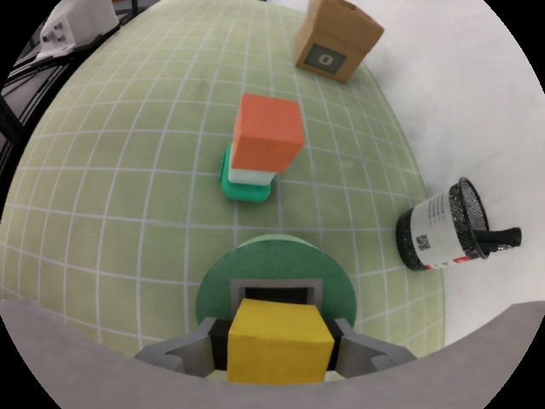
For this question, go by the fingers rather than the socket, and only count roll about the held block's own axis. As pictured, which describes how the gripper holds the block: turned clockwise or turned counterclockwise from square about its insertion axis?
It's held turned clockwise from square.

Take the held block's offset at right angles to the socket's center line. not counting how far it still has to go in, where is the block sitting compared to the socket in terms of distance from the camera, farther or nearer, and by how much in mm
farther, 6.4 mm

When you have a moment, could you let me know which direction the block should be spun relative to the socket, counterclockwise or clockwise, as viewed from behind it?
Counterclockwise

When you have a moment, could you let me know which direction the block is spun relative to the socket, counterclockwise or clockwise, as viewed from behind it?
Clockwise

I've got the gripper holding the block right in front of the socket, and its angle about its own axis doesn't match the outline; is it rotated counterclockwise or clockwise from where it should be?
It's rotated 6° clockwise from where it should be.
